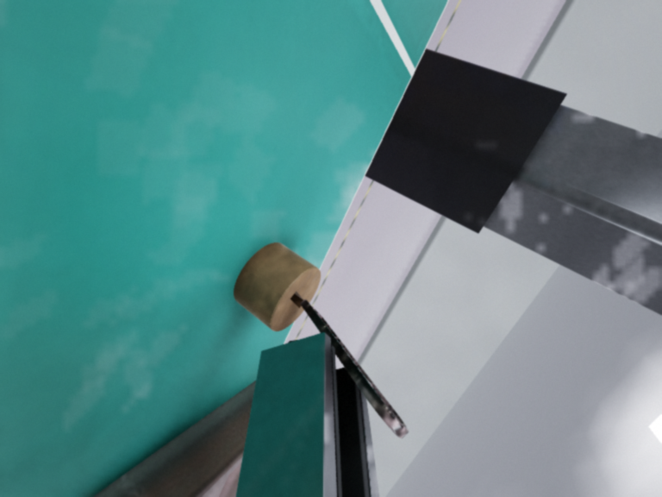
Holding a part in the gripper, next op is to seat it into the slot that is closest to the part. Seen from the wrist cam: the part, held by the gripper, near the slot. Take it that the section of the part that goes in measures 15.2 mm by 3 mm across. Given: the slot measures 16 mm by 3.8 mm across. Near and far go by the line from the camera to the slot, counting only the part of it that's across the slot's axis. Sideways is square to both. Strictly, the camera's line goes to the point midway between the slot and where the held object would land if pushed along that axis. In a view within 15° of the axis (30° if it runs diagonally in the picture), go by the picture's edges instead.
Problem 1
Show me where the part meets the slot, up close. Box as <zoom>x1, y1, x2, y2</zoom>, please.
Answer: <zoom>240, 240, 440, 440</zoom>
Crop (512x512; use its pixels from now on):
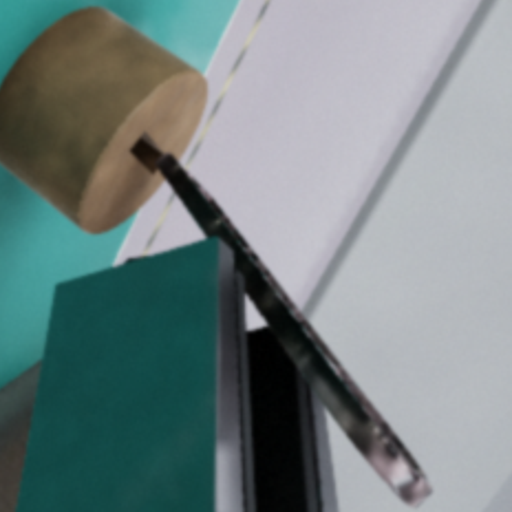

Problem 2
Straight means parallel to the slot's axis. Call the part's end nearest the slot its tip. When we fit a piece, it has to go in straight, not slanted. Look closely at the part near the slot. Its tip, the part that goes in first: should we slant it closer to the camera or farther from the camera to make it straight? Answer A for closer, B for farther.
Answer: A

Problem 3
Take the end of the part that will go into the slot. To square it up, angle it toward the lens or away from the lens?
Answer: Toward the lens

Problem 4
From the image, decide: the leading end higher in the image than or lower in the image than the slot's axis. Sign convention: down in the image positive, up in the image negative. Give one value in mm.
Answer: +0.2

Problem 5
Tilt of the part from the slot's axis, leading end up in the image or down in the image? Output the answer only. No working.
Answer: Up

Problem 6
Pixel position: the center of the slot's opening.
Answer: [149, 154]

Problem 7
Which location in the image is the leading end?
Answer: [184, 181]

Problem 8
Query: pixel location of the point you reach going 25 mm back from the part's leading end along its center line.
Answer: [266, 291]

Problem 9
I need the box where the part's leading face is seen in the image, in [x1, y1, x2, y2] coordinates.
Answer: [153, 149, 213, 210]

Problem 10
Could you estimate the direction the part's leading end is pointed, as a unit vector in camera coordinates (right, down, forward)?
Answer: [-0.48, -0.43, 0.77]

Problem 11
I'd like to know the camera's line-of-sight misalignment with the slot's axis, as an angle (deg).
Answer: 70

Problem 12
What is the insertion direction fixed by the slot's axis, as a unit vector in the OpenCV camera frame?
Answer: [-0.80, -0.50, 0.34]

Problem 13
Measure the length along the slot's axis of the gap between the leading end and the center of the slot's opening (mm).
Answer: 7.6

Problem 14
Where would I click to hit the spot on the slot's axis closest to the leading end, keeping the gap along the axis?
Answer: [186, 180]

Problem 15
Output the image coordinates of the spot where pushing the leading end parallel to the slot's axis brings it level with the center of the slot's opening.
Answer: [147, 154]

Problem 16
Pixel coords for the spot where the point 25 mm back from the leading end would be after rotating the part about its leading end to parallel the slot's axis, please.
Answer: [318, 278]

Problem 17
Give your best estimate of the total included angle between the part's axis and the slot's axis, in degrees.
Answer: 31
